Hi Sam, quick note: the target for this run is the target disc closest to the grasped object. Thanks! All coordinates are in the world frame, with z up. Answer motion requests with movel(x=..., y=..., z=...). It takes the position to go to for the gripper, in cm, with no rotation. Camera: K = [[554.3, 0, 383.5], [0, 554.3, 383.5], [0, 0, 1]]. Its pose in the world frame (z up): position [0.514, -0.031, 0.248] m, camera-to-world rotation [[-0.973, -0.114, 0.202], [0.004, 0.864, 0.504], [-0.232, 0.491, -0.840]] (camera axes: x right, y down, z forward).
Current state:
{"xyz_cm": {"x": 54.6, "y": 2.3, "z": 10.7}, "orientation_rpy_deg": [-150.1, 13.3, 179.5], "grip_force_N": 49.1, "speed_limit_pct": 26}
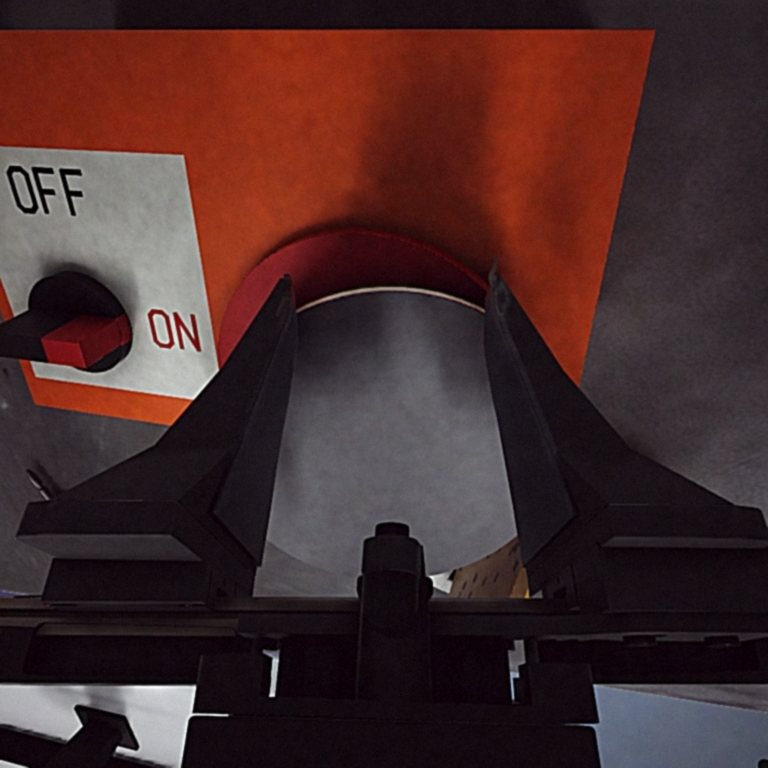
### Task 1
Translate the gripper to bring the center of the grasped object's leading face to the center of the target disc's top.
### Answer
movel(x=55.8, y=1.3, z=9.1)

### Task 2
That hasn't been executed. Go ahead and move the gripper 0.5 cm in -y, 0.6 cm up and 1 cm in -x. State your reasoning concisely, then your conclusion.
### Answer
Now at {"x": 54.6, "y": 2.3, "z": 10.7}
Move by {"x": -1.0, "y": -0.5, "z": 0.6}
x: 54.6 - 1.0 = 53.6
y: 2.3 - 0.5 = 1.8
z: 10.7 + 0.6 = 11.3
=> movel(x=53.6, y=1.8, z=11.3)
